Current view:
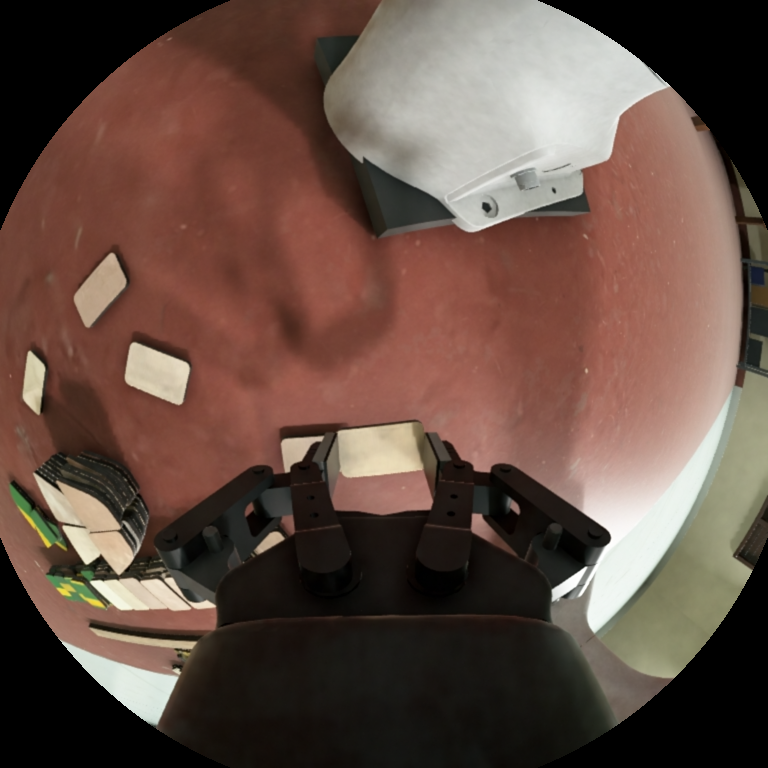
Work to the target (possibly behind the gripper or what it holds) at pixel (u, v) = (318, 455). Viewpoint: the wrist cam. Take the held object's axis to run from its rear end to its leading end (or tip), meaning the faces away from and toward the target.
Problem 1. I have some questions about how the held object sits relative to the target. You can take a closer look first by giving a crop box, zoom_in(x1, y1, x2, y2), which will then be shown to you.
zoom_in(230, 270, 510, 550)
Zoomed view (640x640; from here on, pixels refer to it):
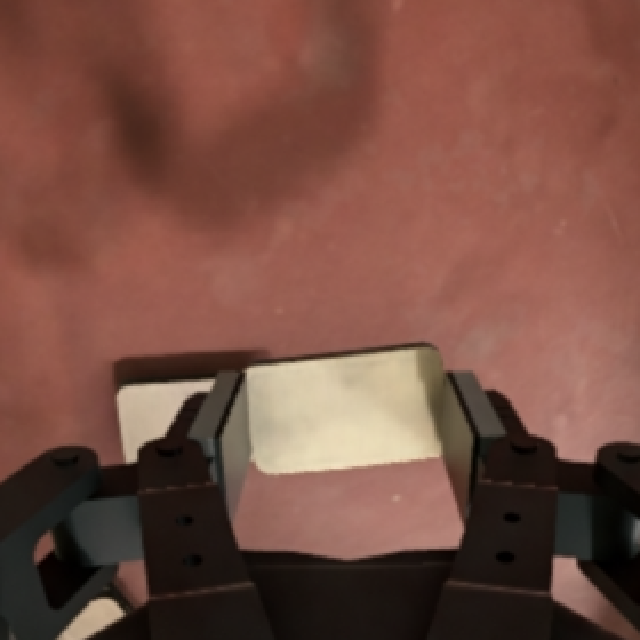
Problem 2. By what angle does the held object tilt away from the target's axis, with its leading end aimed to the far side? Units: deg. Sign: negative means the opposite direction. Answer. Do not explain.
9
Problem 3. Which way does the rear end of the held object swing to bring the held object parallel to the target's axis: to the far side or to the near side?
Far side
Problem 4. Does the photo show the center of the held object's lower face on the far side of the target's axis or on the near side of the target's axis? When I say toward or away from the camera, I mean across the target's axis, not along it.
Near side
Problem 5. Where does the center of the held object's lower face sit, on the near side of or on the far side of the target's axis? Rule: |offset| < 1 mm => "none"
Near side
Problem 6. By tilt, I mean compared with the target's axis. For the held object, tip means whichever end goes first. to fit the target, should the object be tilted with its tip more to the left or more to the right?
left
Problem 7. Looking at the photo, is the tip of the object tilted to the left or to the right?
To the right.
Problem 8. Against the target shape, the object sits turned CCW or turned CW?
CCW
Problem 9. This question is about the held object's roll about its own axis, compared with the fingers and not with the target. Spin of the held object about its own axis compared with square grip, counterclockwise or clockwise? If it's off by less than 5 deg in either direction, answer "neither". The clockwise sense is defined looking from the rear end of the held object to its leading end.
Counterclockwise
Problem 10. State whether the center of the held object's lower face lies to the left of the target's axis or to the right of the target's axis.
Right
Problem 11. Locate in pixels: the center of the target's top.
(201, 424)
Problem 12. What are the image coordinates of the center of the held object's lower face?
(346, 406)
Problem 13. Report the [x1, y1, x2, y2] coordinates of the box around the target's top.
[114, 373, 282, 472]
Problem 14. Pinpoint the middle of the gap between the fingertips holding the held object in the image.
(346, 417)
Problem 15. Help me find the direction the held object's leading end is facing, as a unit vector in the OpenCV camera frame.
[-0.01, -0.17, 0.99]
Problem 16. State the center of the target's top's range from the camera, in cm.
19.4 cm
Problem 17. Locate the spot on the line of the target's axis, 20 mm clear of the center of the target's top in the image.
(207, 460)
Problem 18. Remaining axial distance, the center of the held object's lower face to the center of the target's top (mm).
34 mm
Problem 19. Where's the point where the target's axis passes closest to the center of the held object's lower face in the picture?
(212, 489)
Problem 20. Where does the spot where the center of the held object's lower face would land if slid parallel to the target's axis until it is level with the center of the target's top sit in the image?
(314, 353)
